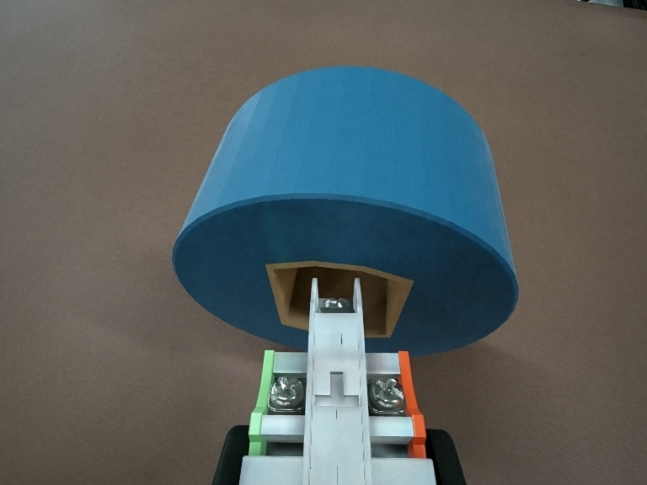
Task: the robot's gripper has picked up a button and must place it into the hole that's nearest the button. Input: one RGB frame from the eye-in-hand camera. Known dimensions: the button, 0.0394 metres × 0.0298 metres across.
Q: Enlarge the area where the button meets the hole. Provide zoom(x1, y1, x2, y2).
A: zoom(180, 125, 540, 485)
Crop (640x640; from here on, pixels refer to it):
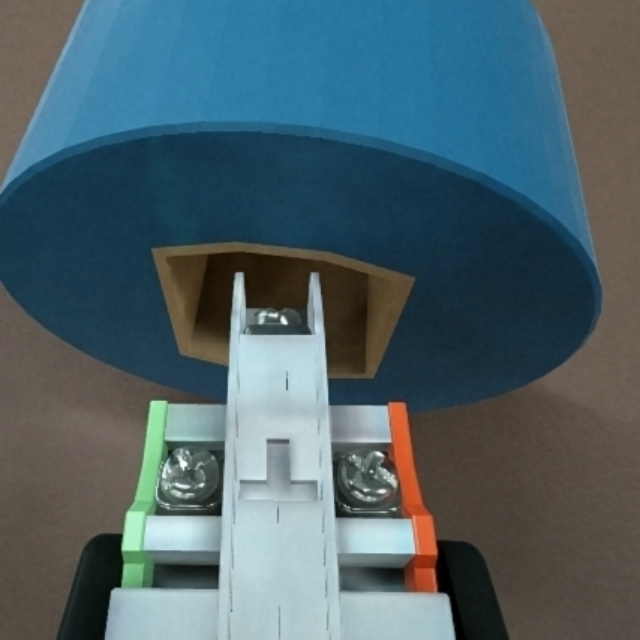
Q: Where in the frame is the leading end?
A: x=276, y=331
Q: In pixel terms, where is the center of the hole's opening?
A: x=278, y=322
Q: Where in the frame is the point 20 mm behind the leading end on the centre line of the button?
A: x=277, y=474
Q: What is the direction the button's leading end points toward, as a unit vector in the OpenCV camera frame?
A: [0.02, -0.78, 0.63]
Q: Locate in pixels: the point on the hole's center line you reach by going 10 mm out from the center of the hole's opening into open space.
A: x=270, y=382
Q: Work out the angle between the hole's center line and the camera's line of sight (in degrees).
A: 65
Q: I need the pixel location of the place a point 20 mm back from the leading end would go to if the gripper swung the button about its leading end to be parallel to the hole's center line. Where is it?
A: x=258, y=475
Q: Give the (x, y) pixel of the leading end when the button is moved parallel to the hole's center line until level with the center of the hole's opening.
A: x=280, y=298
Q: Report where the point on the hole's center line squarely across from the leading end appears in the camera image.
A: x=274, y=353
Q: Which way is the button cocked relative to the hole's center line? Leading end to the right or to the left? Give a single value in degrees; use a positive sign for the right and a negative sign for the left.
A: -6
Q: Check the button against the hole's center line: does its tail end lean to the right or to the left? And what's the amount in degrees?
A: 6° right
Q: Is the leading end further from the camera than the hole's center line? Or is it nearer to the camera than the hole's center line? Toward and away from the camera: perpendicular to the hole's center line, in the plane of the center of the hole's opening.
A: Nearer
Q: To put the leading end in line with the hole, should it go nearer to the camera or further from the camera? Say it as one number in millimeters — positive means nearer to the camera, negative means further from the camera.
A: -8
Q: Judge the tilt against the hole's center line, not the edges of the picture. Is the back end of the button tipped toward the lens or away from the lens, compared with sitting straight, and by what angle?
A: Toward the lens, 4°
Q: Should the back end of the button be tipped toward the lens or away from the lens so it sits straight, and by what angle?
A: Away from the lens, 4°
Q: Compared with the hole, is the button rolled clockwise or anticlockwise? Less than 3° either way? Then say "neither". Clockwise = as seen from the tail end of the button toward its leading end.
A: neither
